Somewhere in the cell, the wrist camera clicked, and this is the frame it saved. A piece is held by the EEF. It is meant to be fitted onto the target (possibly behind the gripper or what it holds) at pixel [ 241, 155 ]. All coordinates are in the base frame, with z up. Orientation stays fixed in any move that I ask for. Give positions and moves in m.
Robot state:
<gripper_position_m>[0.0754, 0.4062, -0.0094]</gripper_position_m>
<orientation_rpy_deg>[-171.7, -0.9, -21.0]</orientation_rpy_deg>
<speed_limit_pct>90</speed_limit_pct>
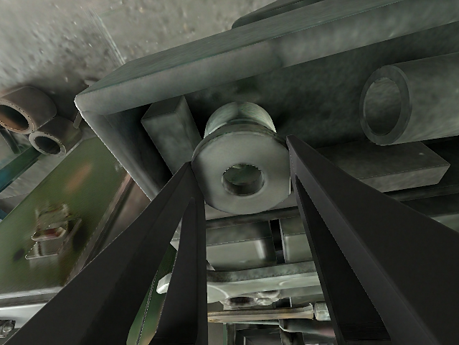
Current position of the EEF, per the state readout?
[0.0754, 0.4062, -0.0094]
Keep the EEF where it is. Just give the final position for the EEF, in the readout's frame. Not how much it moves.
[0.0754, 0.4062, -0.0094]
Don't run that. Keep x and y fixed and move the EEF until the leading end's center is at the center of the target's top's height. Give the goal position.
[0.0754, 0.4062, -0.0229]
